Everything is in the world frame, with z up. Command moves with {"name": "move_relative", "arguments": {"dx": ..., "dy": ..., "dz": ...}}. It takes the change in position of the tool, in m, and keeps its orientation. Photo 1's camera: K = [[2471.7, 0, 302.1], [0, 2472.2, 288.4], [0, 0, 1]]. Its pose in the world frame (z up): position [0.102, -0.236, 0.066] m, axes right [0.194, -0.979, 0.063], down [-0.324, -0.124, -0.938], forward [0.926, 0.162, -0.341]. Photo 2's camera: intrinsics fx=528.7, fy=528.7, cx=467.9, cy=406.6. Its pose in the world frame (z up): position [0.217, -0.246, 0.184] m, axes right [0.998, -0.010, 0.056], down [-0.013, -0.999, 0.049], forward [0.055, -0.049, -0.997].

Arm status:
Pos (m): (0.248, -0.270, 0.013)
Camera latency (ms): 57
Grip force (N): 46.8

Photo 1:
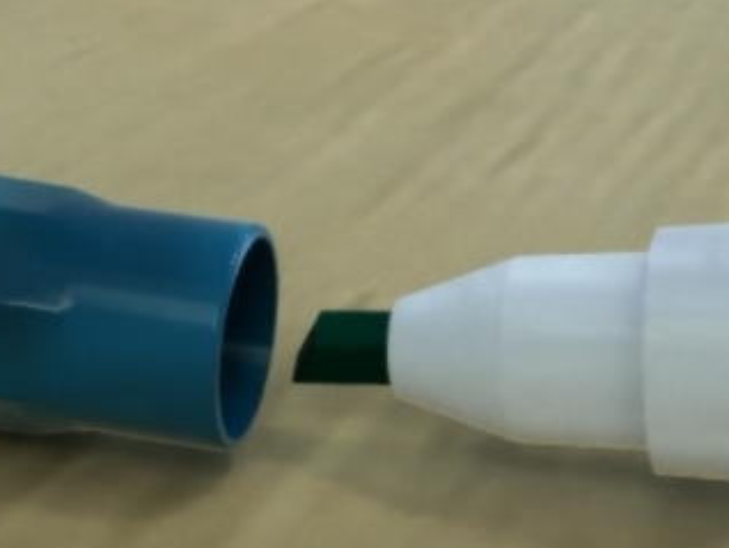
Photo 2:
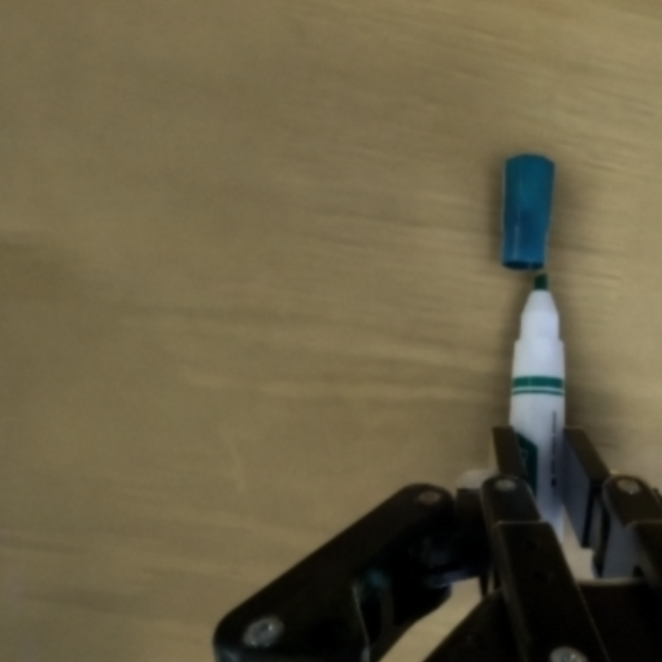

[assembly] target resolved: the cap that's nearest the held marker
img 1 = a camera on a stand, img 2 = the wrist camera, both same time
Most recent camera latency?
57 ms
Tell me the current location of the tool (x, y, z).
(0.248, -0.270, 0.013)
